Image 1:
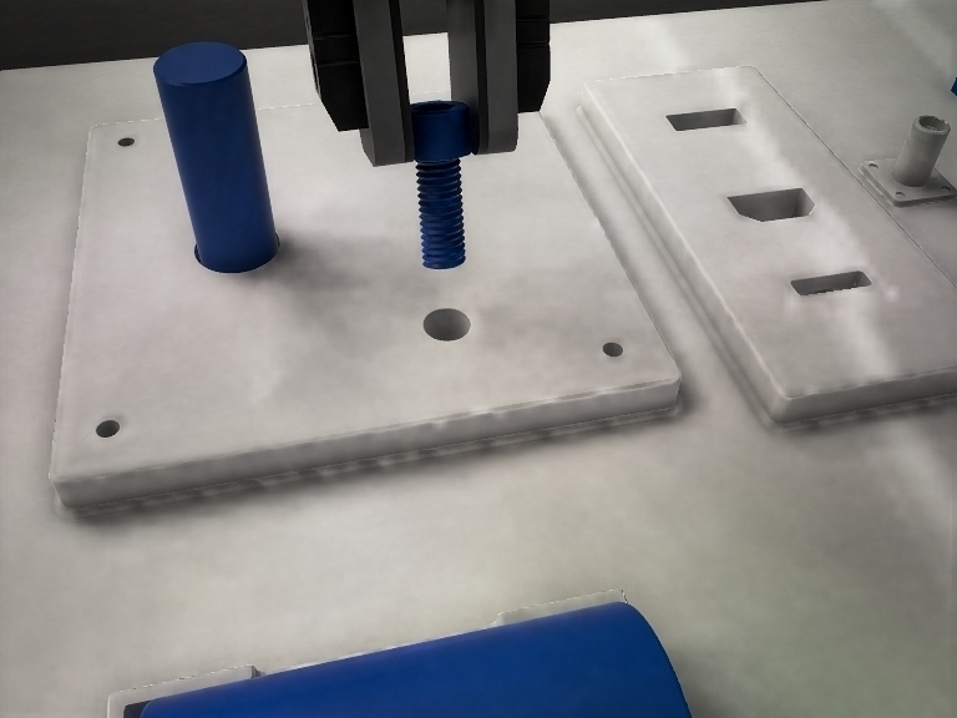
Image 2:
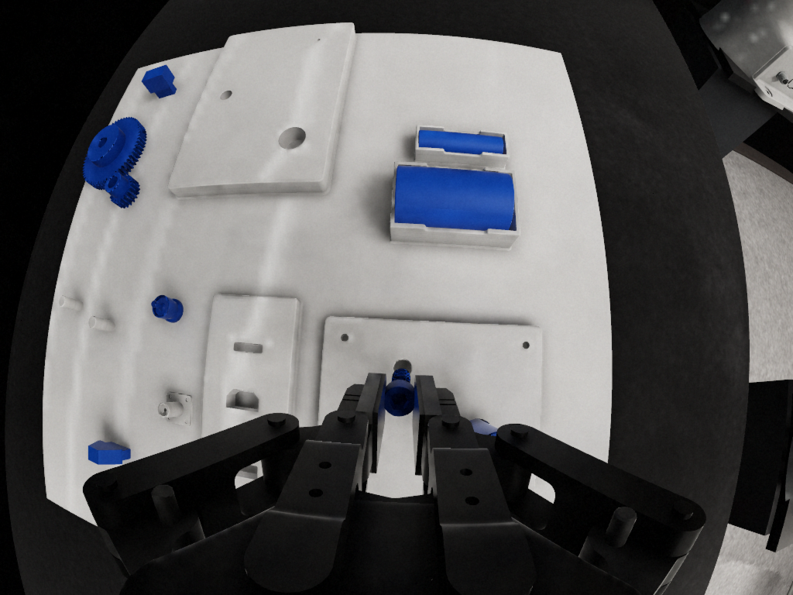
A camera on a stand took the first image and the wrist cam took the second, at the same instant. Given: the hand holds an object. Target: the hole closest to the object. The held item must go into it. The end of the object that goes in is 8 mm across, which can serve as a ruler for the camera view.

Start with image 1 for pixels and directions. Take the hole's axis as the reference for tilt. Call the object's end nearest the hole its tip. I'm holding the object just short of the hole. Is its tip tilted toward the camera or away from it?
Toward the camera.
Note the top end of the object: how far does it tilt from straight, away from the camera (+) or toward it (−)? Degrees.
20°
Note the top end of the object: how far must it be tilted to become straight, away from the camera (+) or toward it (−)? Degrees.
-20°
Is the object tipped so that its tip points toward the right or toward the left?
Its tip points toward the right.
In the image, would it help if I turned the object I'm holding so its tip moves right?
No
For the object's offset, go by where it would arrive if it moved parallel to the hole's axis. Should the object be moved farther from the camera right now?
No
